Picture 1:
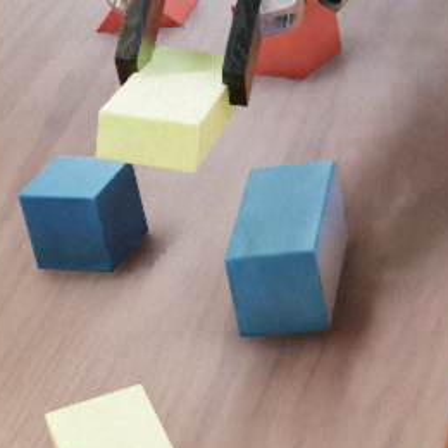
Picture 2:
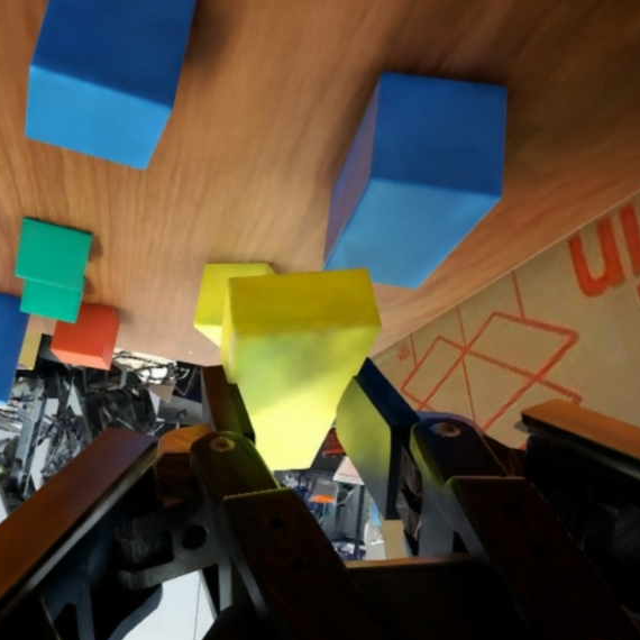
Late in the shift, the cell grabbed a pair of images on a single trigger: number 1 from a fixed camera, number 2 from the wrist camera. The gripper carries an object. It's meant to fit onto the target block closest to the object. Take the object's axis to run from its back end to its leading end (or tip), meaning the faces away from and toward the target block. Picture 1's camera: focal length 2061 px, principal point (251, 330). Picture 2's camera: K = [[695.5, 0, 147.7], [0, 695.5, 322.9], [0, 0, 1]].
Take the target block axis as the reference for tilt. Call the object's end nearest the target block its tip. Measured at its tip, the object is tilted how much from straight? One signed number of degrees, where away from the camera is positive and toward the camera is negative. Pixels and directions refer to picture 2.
+10.5°
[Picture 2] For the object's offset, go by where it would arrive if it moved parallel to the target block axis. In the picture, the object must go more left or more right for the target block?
More right
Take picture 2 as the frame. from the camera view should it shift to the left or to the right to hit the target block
to the right
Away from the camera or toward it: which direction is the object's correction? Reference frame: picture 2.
Toward the camera.
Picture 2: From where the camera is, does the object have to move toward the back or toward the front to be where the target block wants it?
front
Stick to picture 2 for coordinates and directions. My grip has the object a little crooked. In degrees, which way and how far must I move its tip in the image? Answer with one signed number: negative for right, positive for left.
-16.5°
